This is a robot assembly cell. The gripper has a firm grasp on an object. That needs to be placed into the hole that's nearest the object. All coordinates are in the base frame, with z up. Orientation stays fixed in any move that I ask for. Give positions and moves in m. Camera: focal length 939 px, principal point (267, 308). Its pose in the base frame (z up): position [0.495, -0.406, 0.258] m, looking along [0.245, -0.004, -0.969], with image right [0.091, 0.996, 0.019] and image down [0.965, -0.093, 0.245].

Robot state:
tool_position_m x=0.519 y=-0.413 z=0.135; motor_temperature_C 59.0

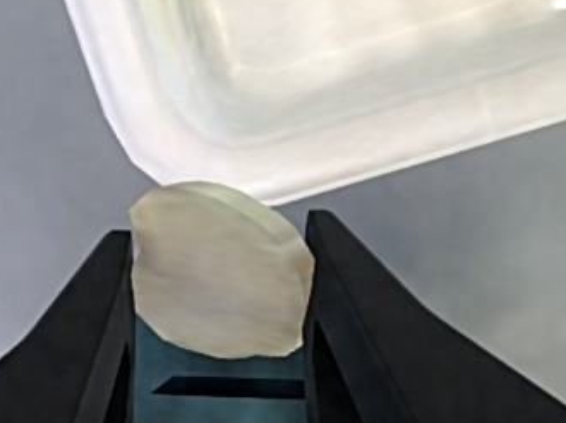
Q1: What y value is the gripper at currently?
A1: -0.413 m

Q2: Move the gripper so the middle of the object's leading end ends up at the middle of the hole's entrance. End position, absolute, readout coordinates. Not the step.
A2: x=0.523 y=-0.412 z=0.138

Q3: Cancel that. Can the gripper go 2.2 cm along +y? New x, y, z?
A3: x=0.519 y=-0.391 z=0.135
